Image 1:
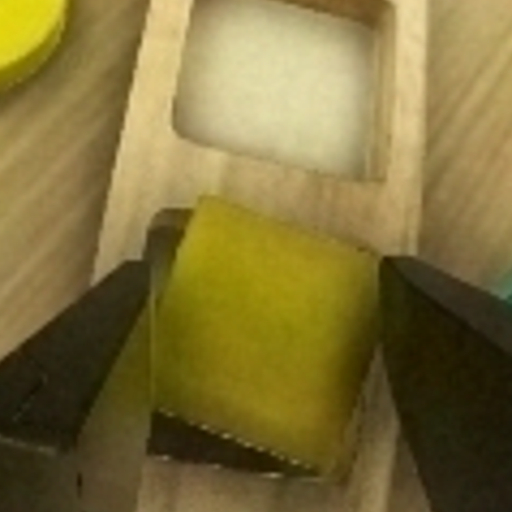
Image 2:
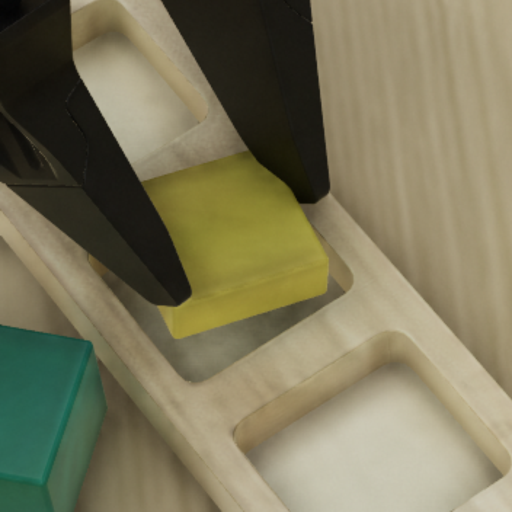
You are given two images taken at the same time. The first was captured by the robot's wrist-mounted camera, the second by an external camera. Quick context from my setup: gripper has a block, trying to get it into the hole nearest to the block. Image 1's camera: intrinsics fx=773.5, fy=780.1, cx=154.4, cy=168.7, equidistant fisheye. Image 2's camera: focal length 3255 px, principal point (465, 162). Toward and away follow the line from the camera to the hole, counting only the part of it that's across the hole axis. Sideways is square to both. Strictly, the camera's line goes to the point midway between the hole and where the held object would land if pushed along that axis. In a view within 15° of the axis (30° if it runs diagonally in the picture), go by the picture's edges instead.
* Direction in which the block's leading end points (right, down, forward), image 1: [0.03, 0.33, 0.94]
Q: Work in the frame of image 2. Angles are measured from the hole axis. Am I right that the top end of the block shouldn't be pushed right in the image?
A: Yes
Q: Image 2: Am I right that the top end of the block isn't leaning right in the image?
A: No
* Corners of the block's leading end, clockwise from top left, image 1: (199, 209), (385, 280), (318, 471), (123, 396)
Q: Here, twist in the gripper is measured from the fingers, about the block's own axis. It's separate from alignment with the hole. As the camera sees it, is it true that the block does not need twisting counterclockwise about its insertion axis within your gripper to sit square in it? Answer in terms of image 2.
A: No
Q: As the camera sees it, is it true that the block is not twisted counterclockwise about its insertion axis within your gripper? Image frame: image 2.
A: Yes
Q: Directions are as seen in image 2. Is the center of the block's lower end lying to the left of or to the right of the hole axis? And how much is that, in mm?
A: 0.4 mm right
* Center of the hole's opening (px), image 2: (220, 266)
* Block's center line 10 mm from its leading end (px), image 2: (221, 225)
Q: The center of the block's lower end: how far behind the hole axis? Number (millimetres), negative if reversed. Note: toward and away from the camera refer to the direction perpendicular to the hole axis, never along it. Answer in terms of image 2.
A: -0.6
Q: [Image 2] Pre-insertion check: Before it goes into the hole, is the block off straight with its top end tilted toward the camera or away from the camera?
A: Its top end is tilted 5° away from the camera.
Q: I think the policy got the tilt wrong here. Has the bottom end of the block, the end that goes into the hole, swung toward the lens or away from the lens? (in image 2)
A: toward
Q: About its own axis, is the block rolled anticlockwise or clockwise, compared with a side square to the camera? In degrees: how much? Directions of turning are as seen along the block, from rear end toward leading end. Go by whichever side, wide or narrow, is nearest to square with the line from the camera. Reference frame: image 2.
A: 23° anticlockwise
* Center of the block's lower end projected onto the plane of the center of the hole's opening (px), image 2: (222, 269)
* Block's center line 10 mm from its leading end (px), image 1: (265, 329)
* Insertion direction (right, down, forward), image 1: [-0.12, 0.33, 0.94]
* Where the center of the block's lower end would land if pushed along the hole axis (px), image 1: (253, 341)
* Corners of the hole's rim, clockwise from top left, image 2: (79, 251), (248, 149), (362, 282), (190, 390)
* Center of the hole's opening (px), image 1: (253, 345)
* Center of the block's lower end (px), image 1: (258, 338)
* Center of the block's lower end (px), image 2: (221, 258)
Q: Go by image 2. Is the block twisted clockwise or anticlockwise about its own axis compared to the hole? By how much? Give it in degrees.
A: 12° clockwise
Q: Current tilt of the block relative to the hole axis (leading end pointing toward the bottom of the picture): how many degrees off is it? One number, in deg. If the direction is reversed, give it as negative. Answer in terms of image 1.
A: +4
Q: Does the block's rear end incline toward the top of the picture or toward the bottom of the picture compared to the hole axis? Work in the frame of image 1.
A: Up
